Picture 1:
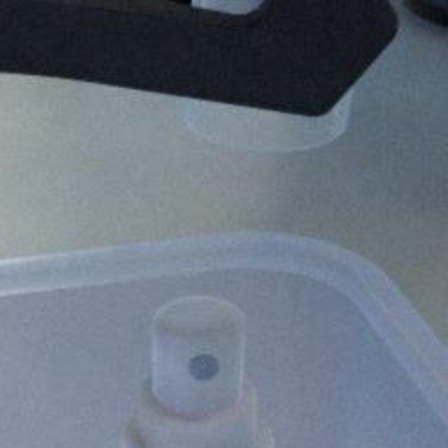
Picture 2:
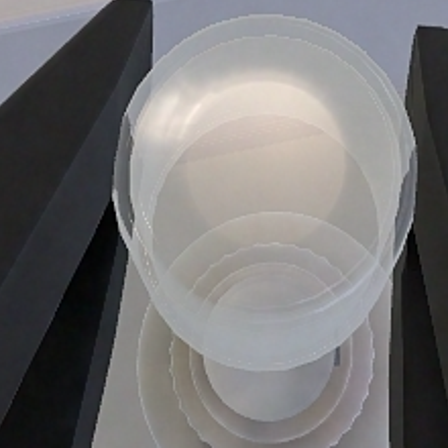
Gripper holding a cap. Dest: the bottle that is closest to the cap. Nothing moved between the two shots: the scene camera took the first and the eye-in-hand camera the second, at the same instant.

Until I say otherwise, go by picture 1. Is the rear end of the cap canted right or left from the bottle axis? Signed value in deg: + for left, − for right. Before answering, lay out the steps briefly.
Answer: Bottom at x=262, y=121
10 mm back along its center line: x=272, y=50
If it were straight, that would be at x=266, y=50
The difference has a component of 5.7 px right
At about 7.98 px/mm, that's 5.7 / 7.98 = 0.7 mm
Its rear end leans asin(0.7 / 10) = 4° that way, so its bottom points left
So: -4
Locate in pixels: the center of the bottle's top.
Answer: x=199, y=315
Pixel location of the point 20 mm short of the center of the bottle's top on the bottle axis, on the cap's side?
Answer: x=201, y=194
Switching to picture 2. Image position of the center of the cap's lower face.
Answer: x=265, y=231
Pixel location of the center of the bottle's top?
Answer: x=268, y=345
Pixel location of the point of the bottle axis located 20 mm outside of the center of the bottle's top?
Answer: x=265, y=338
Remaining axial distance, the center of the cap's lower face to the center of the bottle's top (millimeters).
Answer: 30.6 mm
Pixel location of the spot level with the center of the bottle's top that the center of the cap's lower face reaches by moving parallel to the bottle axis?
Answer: x=270, y=261
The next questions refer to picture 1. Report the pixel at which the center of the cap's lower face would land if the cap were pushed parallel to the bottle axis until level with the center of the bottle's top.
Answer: x=253, y=314
